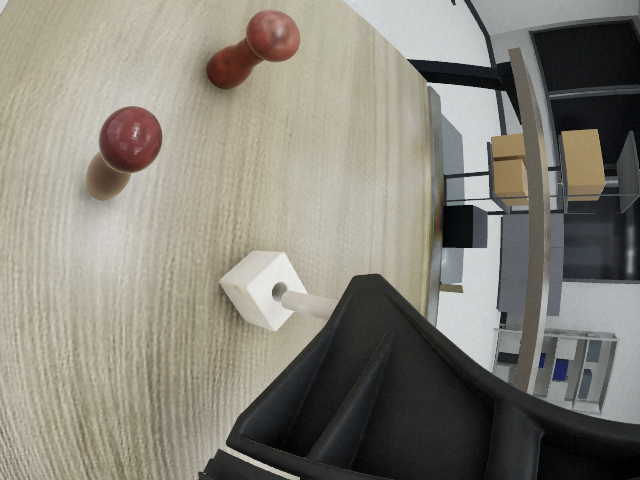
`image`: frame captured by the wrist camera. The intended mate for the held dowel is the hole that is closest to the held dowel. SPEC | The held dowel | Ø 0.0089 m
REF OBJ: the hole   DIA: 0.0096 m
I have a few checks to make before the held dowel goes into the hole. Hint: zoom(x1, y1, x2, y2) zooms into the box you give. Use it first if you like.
zoom(250, 240, 360, 350)
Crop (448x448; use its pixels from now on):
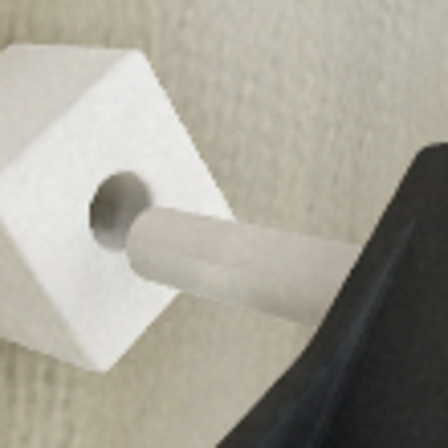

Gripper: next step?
Shift the held dowel 2.8 mm toward the top of the picture and 3.6 mm to the far side. Then push it straight in.

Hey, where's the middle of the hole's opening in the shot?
[124, 213]

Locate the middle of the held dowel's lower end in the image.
[154, 243]

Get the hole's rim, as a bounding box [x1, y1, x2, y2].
[91, 171, 156, 254]

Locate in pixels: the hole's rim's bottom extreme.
[116, 254]

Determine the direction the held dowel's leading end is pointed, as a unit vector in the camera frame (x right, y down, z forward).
[-0.71, -0.02, 0.70]

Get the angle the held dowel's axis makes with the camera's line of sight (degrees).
41.2°

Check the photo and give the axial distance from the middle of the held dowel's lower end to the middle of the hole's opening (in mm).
10.6 mm

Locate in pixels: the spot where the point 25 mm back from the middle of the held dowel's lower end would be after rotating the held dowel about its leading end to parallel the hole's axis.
[315, 277]

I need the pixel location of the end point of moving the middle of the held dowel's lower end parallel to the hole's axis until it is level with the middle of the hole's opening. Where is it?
[98, 230]
